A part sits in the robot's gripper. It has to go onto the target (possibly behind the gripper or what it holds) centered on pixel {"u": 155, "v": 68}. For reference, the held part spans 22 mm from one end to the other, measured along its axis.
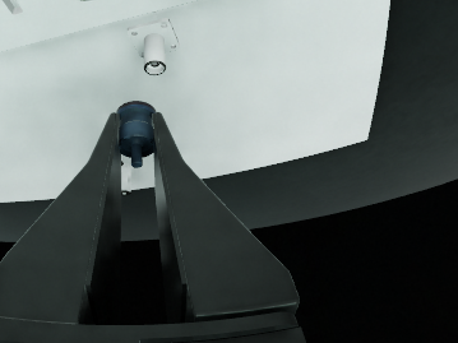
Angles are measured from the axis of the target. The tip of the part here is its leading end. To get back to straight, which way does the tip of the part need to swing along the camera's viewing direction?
Toward the camera

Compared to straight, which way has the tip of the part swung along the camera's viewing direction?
Away from the camera

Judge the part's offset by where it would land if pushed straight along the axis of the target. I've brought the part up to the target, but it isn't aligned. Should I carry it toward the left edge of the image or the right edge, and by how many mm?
The right edge, 7 mm

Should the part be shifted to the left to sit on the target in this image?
No
